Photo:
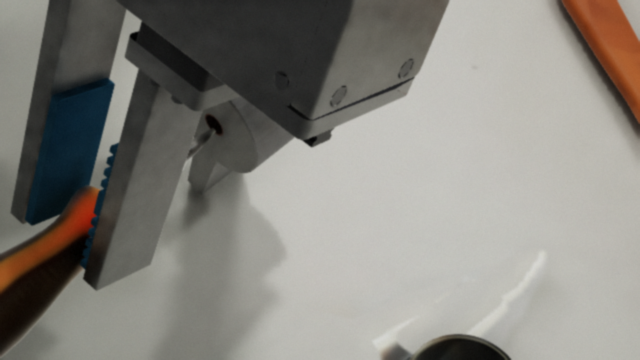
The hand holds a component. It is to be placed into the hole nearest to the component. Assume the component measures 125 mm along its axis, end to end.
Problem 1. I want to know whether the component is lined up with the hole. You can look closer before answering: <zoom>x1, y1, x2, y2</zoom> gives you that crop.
<zoom>160, 80, 260, 180</zoom>
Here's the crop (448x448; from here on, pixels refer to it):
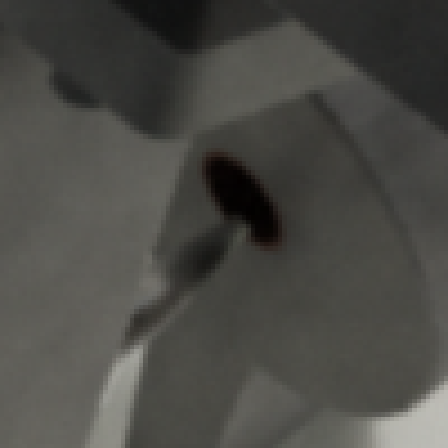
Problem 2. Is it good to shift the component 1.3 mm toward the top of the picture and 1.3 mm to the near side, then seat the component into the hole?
Yes. It's already straight, so go ahead.
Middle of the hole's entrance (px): (242, 200)
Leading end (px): (241, 223)
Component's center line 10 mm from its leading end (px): (141, 304)
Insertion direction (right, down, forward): [0.69, -0.57, 0.46]
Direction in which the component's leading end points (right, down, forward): [0.67, -0.59, 0.45]
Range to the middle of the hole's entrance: 39.0 cm
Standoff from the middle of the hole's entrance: 0.6 mm
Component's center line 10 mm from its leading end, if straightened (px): (139, 301)
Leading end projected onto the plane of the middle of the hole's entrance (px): (247, 219)
